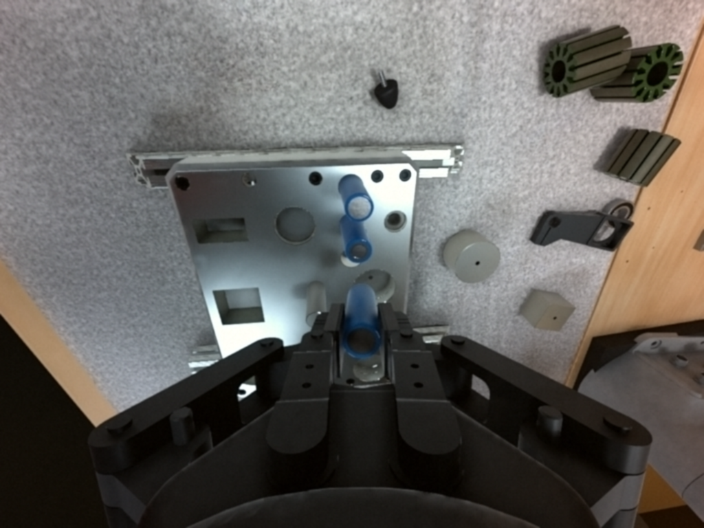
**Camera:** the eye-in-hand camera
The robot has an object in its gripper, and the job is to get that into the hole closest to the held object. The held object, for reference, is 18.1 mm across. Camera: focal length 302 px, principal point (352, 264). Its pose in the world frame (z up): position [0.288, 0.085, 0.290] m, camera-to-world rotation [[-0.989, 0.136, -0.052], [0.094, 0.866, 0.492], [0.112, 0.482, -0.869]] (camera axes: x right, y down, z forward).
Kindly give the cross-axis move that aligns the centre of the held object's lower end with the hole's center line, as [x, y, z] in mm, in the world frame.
[-0.1, 0.9, 0.0]
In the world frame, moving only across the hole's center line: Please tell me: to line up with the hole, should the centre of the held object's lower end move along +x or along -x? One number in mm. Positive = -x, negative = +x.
0
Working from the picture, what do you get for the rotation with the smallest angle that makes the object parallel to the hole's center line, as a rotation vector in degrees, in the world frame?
[-17, -6, 0]
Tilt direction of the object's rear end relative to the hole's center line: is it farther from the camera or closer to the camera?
closer
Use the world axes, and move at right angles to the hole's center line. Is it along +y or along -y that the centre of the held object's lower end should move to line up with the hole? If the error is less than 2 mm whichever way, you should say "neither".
neither
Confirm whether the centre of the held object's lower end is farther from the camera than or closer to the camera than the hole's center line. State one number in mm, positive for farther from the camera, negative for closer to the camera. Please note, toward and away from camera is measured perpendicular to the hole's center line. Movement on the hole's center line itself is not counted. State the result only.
-1
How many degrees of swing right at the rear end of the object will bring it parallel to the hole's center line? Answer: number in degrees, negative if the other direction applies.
4
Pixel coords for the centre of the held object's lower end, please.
(361, 296)
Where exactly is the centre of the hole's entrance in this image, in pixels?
(351, 257)
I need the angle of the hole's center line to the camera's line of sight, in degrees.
28°
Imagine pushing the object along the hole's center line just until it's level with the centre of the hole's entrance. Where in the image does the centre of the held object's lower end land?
(351, 256)
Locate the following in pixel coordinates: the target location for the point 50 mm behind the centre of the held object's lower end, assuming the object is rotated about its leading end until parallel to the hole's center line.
(374, 350)
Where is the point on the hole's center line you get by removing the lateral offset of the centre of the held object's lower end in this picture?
(361, 297)
